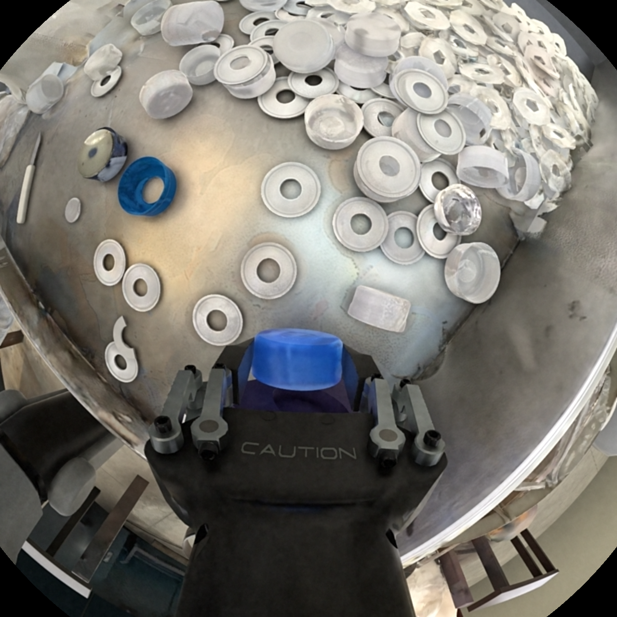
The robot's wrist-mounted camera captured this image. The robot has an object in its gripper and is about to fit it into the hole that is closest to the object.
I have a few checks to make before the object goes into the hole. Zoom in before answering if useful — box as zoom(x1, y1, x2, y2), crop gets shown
zoom(210, 320, 450, 560)
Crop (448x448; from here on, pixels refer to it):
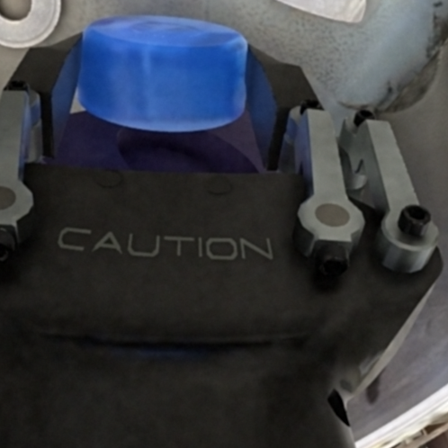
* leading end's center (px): (160, 99)
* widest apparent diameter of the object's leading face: 167 px
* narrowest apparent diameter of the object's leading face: 56 px
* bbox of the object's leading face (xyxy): [76, 75, 243, 132]
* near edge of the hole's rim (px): (178, 200)
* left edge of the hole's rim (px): (119, 129)
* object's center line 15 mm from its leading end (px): (163, 58)
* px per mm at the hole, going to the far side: 1.2
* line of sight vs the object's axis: 71 deg
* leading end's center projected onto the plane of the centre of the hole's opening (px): (138, 153)
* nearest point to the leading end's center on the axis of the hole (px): (214, 108)
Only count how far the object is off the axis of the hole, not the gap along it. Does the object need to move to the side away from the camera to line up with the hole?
Yes
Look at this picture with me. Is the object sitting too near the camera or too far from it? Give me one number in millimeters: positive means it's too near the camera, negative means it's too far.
+11.5 mm
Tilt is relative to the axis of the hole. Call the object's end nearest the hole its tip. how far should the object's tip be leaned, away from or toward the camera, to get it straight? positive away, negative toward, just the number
+2°
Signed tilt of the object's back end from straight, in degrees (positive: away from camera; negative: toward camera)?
+2°
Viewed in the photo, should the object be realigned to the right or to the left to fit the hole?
Right
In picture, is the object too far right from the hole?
No
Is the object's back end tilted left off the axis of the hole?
yes
